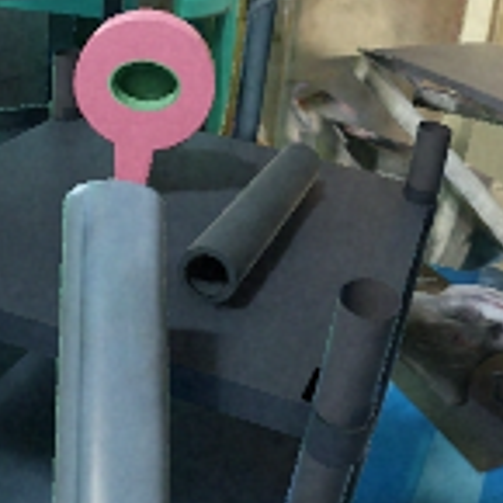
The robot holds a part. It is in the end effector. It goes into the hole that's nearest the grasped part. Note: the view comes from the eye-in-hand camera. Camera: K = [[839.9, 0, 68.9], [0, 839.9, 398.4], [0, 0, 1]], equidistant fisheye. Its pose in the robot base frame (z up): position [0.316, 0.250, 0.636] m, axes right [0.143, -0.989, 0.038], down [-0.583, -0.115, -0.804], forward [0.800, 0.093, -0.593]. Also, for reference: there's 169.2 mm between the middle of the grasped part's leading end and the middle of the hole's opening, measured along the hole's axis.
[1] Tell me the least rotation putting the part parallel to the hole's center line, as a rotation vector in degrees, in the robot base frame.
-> [0, 29, -7]
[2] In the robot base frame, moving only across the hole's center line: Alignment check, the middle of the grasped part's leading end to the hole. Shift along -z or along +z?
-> -z
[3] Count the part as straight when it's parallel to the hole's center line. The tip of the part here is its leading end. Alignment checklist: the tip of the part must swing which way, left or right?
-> right
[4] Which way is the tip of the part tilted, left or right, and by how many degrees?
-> Left, 5 degrees
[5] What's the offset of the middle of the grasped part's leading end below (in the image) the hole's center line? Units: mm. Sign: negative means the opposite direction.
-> -3.1
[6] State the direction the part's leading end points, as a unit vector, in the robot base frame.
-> [0.87, 0.11, 0.49]
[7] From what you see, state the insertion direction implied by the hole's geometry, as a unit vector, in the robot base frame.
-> [1.00, 0.00, 0.00]
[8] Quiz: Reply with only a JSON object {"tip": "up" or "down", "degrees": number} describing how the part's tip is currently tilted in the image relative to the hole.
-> {"tip": "up", "degrees": 29}
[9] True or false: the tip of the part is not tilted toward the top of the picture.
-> False
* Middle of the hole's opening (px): [144, 85]
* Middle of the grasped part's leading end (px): [114, 201]
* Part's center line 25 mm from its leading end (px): [113, 263]
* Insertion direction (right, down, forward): [0.14, -0.58, 0.80]
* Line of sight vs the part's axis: 52°
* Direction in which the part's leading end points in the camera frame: [0.03, -0.91, 0.41]
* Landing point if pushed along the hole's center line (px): [145, 80]
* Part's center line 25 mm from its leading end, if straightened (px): [106, 232]
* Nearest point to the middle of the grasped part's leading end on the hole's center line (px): [113, 210]
